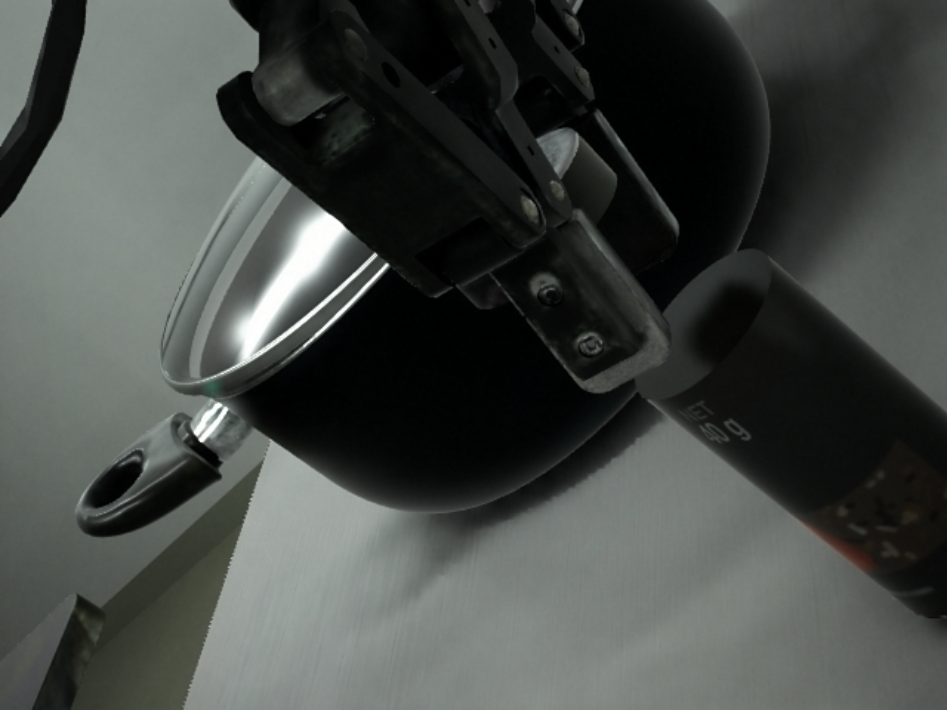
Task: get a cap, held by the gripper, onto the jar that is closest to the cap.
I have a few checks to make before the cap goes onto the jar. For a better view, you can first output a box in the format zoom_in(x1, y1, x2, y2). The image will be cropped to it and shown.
zoom_in(320, 40, 820, 540)
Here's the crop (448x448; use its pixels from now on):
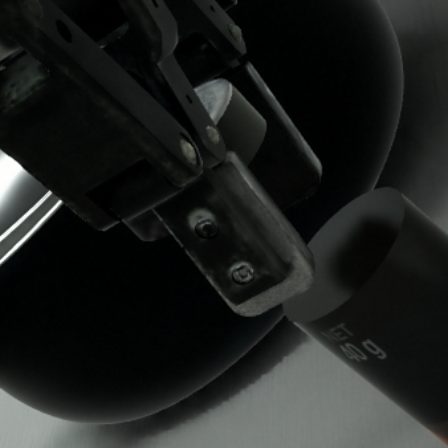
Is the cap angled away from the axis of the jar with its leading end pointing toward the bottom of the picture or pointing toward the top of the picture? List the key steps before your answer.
Leading end at (200, 177)
10 mm back along its center line: (172, 148)
If it were straight, that would be at (169, 152)
The difference has a component of 4.7 px toward the top of the picture
At about 4.3 px/mm, that's 4.7 / 4.3 = 1.1 mm
Its back end leans asin(1.1 / 10) = 6° that way, so its leading end points toward the bottom of the picture
=> down
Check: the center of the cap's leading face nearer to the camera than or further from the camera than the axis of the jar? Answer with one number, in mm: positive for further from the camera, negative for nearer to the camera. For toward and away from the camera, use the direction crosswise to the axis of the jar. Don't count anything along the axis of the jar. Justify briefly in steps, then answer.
Leading end at (200, 177), jar at (341, 254)
Gap along the axis ≈ 37.6 mm
Pushed straight on, it lands at (313, 270)
Its miss has a component of 10.6 px further from the camera
Scale that way ≈ 1.71 px/mm
Offset = 10.6 / 1.71 = 6.2 mm
=> 6.2
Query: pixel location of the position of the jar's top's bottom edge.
(286, 318)
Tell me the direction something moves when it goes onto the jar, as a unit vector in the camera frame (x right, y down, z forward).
[0.75, 0.58, 0.32]
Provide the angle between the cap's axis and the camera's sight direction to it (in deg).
73 degrees
